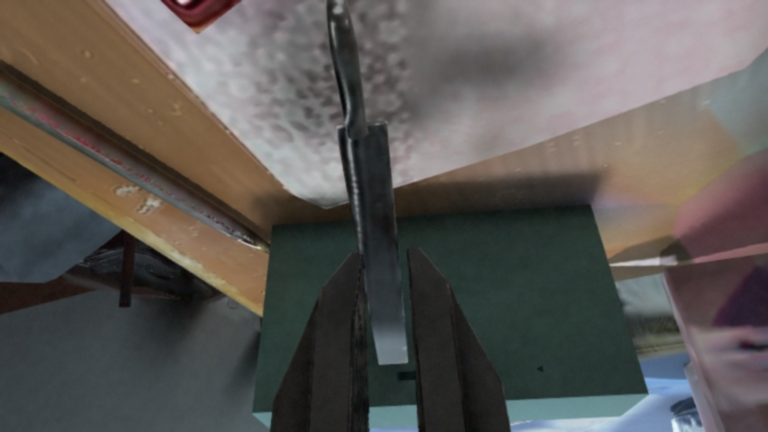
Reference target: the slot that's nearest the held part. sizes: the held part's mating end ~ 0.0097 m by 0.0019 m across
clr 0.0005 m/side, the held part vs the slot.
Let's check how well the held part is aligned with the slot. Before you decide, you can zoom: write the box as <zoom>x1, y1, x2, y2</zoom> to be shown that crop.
<zoom>320, 290, 440, 410</zoom>
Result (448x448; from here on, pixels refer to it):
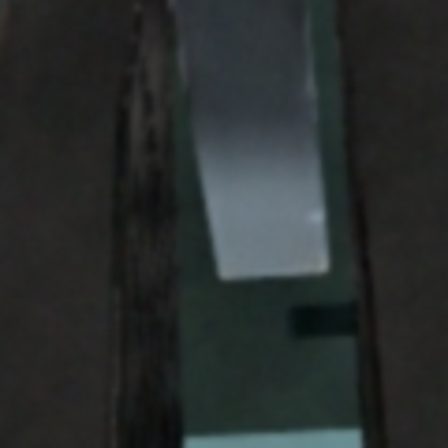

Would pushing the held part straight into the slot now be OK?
No. Swing the held part's back end 8° toward the viewer, pivoting on its leading end. Shift the held part 5.6 mm to the right and 2.0 mm toward the viewer. Then guide it straight in.
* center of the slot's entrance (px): (345, 319)
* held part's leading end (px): (274, 268)
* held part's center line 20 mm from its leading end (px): (257, 151)
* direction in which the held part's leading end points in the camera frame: [0.08, 0.67, 0.74]
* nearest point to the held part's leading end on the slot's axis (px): (341, 282)
